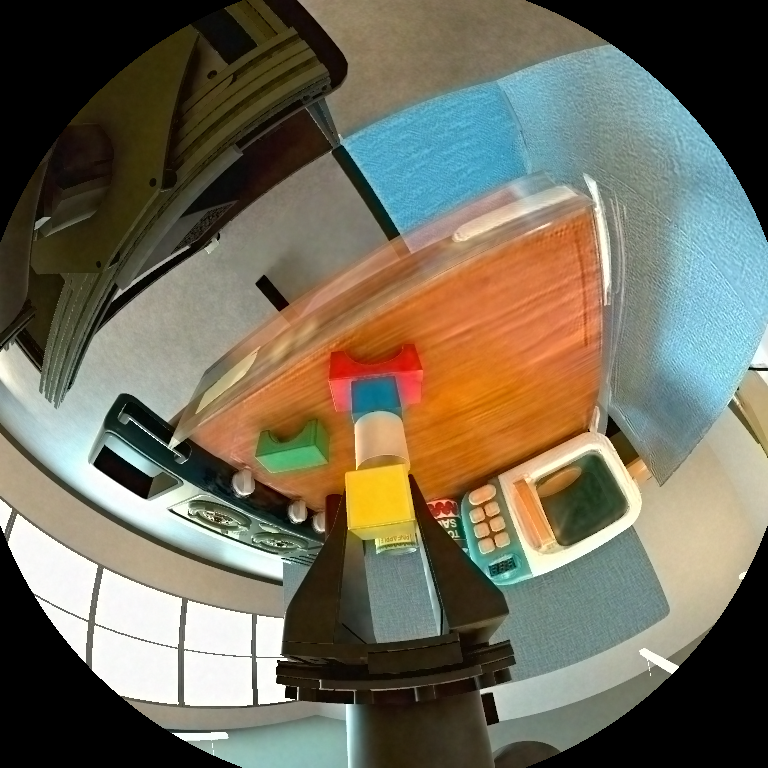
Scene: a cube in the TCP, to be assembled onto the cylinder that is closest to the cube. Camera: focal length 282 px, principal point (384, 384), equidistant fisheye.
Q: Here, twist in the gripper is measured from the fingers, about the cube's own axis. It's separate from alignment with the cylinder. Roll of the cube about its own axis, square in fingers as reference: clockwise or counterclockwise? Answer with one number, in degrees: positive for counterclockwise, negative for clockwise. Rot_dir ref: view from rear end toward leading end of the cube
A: 1
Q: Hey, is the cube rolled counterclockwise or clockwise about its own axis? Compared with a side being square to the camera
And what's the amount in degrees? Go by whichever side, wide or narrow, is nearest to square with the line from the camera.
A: 6° counterclockwise
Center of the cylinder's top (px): (383, 470)
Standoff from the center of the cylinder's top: 6.2 mm
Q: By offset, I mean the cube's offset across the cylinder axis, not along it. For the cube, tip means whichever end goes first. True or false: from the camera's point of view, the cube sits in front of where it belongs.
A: True
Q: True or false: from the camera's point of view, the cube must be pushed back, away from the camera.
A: True
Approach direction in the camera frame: [-0.10, -0.66, 0.74]
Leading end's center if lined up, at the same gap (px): (384, 480)
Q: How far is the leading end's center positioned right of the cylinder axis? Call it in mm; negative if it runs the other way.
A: -2.4
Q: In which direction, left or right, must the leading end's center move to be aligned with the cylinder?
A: Right
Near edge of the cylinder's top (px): (382, 455)
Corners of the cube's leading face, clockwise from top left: (344, 470), (405, 460), (409, 483), (358, 491)
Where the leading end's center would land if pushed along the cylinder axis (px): (378, 468)
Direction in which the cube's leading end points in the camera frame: [-0.12, -0.74, 0.66]
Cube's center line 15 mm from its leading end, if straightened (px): (382, 504)
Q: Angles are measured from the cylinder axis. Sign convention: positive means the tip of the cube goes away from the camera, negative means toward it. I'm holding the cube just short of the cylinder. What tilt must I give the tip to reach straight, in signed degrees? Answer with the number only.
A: 7
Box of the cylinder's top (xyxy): [356, 455, 410, 483]
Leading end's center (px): (379, 478)
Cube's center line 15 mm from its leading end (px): (383, 506)
